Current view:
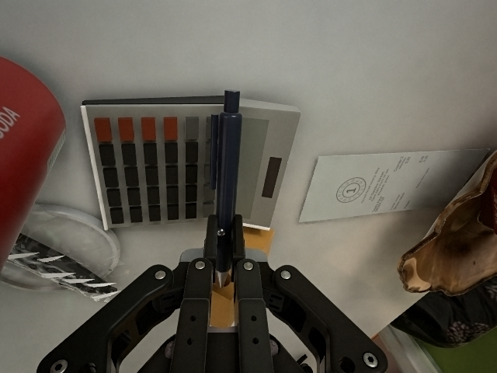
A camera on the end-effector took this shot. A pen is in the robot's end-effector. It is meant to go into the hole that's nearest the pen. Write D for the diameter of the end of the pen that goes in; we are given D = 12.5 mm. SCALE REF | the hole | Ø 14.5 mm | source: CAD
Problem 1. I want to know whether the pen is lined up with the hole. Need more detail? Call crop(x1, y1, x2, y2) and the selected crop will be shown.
crop(180, 240, 280, 340)
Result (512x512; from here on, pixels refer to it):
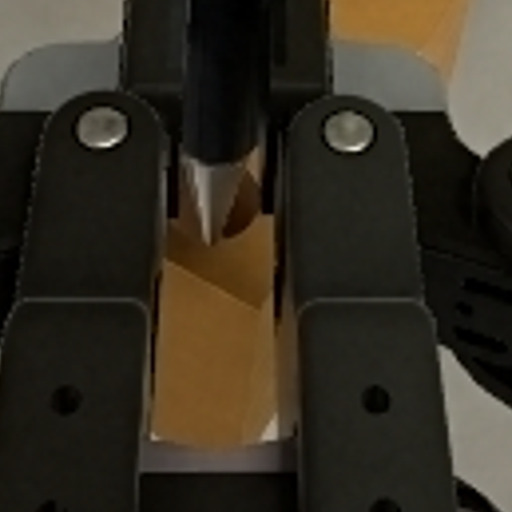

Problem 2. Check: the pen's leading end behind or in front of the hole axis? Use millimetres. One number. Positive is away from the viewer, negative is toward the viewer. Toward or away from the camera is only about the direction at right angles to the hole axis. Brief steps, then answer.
Leading end at (211, 241), hole at (211, 197)
Gap along the axis ≈ 1.0 mm
Pushed straight in, it lands at (210, 246)
Its miss has a component of 48.5 px toward the viewer
Scale that way ≈ 6.12 px/mm
Offset = 48.5 / 6.12 = 7.9 mm
Final answer: -7.9

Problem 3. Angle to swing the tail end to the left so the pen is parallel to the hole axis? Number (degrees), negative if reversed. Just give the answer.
-2

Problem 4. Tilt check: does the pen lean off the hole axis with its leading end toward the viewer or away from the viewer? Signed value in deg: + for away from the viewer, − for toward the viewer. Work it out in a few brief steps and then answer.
If it were straight, the pen would be seen about 32° from end-on
It's seen about 44° from end-on
Its tail end leans 44 - 32 = 12° away from the viewer, so its leading end points toward the viewer
Final answer: -12

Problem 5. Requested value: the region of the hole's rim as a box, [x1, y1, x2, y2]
[162, 156, 260, 240]

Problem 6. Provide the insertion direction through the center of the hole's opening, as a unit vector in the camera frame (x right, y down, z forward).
[-0.11, 0.78, 0.61]

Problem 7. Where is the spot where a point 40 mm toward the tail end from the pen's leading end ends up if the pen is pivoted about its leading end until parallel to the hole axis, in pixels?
(228, 62)

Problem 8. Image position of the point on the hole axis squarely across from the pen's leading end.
(212, 193)
